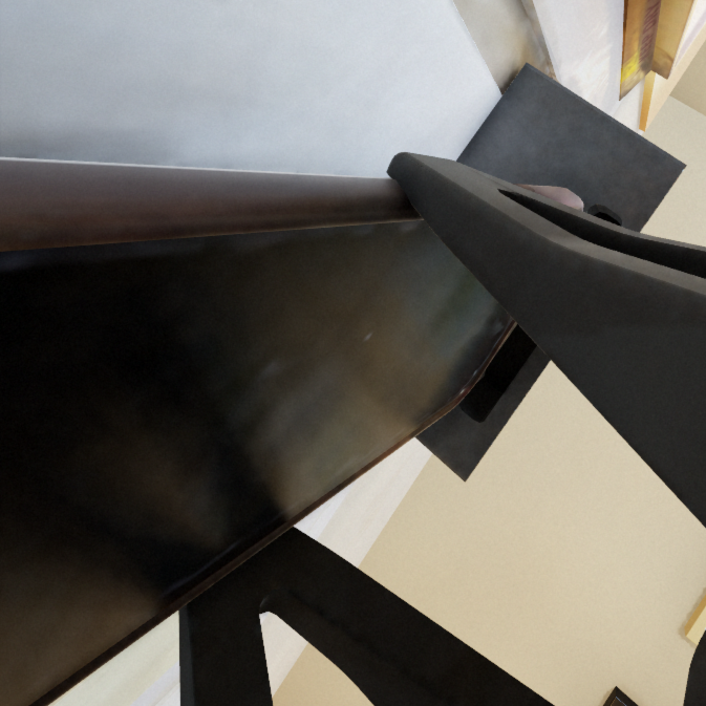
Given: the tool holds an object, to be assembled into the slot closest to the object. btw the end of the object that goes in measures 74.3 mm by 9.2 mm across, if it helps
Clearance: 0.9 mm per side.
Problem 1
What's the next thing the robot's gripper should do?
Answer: Swing the object's back end 13° right and 6° up in the image, pivoting on its leading end. Shift the object 5.5 mm right and 5.0 mm down in the image. Then push it straight in.
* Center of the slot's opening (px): (538, 311)
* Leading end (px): (517, 296)
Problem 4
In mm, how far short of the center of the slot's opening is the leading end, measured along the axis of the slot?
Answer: Can't tell exactly from nearly end-on: probably 2 to 19 mm. A look from the side would settle it.
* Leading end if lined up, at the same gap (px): (535, 313)
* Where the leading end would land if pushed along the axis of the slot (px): (521, 294)
